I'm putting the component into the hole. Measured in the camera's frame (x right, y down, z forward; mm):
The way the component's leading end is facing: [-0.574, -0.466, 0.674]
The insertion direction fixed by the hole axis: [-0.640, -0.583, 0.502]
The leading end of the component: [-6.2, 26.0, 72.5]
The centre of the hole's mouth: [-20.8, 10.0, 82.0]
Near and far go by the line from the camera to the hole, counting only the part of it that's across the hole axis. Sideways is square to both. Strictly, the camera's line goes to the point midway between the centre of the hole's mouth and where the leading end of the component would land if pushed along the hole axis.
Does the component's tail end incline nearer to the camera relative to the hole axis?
yes

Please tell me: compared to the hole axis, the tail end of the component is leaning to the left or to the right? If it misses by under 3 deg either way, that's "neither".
neither

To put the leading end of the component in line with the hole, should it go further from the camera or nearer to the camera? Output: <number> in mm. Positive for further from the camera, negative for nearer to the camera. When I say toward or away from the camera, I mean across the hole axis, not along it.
-3.1
